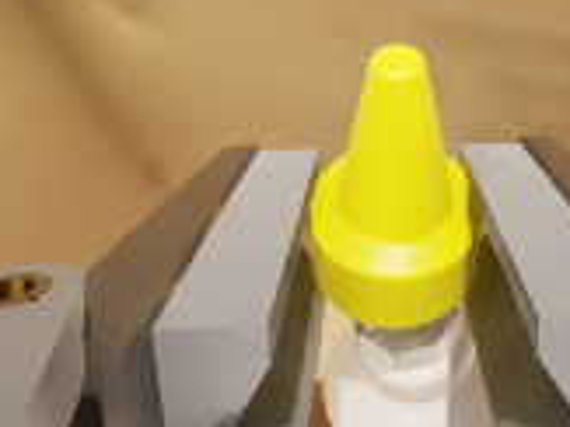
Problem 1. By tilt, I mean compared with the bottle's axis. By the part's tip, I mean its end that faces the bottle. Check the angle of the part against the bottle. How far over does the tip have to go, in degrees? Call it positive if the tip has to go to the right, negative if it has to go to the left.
+10°

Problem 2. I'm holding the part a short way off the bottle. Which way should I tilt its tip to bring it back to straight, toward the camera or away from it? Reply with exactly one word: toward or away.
away

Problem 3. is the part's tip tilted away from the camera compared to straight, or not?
no

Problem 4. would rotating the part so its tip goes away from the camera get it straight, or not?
yes
